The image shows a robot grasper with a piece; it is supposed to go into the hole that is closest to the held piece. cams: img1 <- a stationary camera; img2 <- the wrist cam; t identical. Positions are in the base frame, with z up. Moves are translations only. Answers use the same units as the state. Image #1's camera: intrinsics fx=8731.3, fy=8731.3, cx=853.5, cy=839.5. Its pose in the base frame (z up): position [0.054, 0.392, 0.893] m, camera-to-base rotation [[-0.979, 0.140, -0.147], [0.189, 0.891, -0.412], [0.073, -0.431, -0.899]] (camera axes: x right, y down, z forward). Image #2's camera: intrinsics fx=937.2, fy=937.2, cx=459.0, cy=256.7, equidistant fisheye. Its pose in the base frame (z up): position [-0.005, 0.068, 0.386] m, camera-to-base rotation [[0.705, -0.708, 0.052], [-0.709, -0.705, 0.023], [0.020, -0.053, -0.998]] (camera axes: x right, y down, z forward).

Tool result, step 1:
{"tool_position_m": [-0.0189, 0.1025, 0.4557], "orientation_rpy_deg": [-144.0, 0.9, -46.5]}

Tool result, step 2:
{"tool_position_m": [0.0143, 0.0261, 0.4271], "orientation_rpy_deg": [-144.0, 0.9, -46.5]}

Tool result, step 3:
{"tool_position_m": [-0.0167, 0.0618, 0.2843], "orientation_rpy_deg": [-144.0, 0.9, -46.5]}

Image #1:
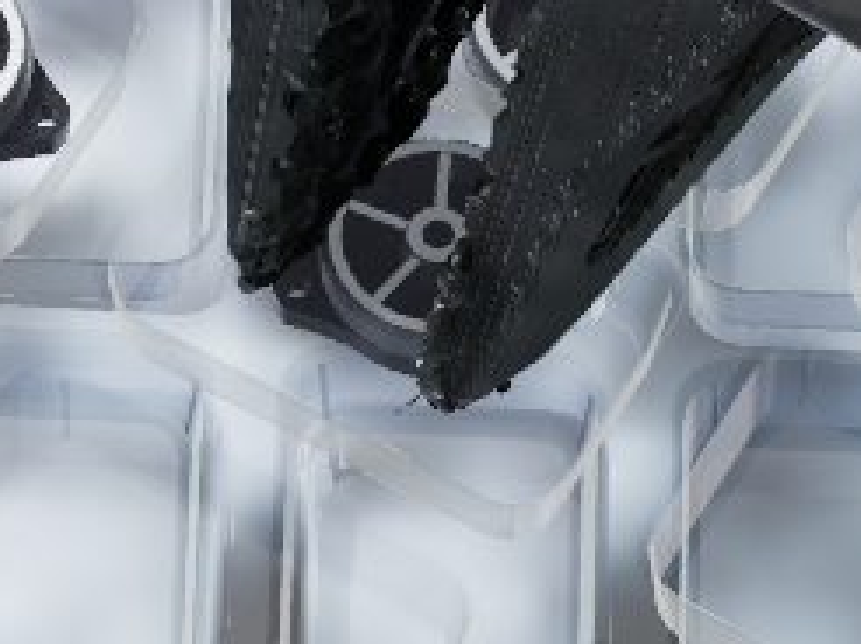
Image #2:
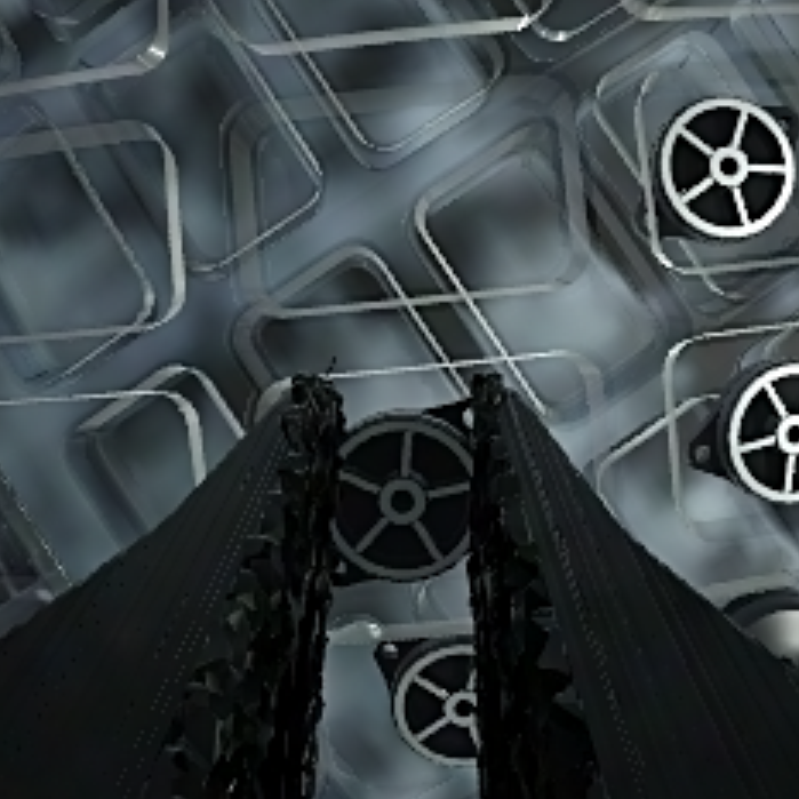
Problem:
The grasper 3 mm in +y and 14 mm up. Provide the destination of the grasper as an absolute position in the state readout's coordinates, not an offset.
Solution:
[-0.0167, 0.0648, 0.2983]
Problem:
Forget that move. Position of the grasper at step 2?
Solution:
[0.0143, 0.0261, 0.4271]
